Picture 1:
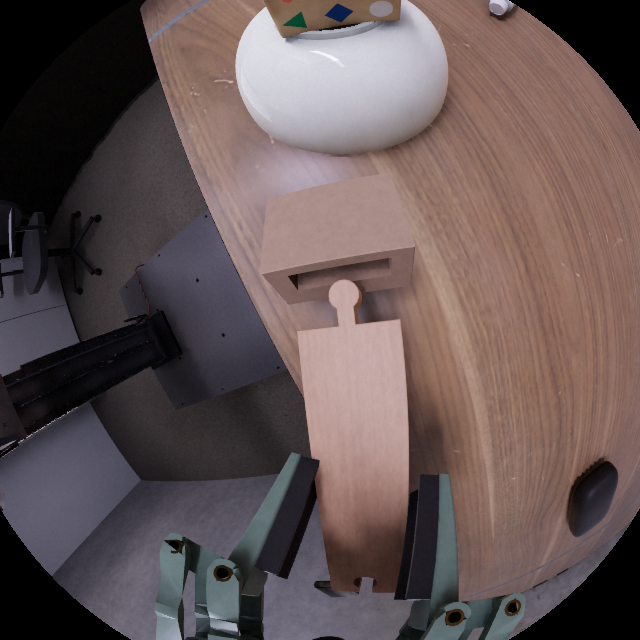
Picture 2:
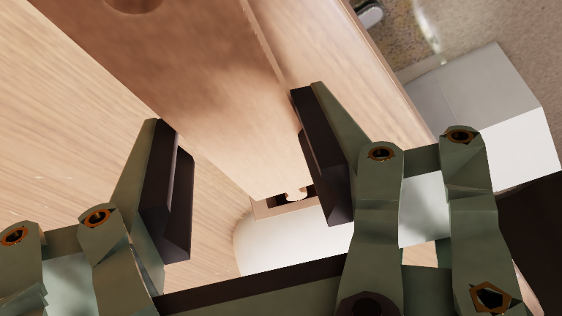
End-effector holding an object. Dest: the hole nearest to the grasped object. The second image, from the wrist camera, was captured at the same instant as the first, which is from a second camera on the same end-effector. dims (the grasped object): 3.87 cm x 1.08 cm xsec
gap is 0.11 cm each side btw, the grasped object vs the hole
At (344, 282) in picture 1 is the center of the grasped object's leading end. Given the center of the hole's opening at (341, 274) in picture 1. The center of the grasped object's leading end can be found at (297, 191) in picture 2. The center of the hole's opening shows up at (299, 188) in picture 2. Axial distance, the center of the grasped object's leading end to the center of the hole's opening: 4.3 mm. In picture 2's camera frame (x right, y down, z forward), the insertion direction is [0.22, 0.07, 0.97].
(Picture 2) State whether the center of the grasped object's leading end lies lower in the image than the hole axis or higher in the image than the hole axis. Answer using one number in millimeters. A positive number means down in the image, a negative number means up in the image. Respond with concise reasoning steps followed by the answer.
Leading end at (297, 191), hole at (299, 188)
Gap along the axis ≈ 4.3 mm
Pushed straight in, it lands at (298, 190)
Its miss has a component of 2.6 px down in the image
Scale that way ≈ 1.81 px/mm
Offset = 2.6 / 1.81 = 1.4 mm
Final answer: 1.4
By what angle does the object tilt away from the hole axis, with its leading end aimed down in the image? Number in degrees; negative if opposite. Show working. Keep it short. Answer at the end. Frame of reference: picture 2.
Leading end at (297, 191)
50 mm back along its center line: (271, 156)
If it were straight, that would be at (275, 192)
The difference has a component of 35.5 px up in the image
At about 2.31 px/mm, that's 35.5 / 2.31 = 15.4 mm
Its tail end leans asin(15.4 / 50) = 18° that way, so its leading end points down in the image
Final answer: 18
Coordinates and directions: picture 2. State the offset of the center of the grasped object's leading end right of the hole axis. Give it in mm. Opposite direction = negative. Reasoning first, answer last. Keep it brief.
Leading end at (297, 191), hole at (299, 188)
Gap along the axis ≈ 4.3 mm
Pushed straight in, it lands at (298, 190)
Its miss has a component of 1.2 px left
Scale that way ≈ 1.78 px/mm
Offset = 1.2 / 1.78 = 0.7 mm
Final answer: -0.7
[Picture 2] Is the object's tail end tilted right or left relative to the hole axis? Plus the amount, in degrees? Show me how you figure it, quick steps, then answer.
Leading end at (297, 191)
50 mm back along its center line: (271, 156)
If it were straight, that would be at (275, 192)
The difference has a component of 6.0 px left
At about 2.24 px/mm, that's 6.0 / 2.24 = 2.7 mm
Its tail end leans asin(2.7 / 50) = 3° that way, so its leading end points right
Final answer: 3 degrees left
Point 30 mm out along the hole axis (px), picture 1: (348, 347)
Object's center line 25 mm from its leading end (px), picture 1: (351, 346)
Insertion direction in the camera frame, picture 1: [-0.05, -0.93, 0.38]
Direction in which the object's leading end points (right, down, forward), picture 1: [-0.10, -0.99, 0.07]
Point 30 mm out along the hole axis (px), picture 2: (288, 188)
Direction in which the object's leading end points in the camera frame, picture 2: [0.26, 0.37, 0.89]
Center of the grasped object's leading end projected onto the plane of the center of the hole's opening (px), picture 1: (343, 272)
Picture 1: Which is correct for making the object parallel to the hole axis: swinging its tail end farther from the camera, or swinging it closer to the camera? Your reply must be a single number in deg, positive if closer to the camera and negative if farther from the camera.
18
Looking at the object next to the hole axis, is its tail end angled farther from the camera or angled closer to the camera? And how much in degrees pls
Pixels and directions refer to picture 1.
18 degrees farther
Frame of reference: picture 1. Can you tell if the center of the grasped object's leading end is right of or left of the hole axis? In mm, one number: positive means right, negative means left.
0.9
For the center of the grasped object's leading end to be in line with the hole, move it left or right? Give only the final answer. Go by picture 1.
Left
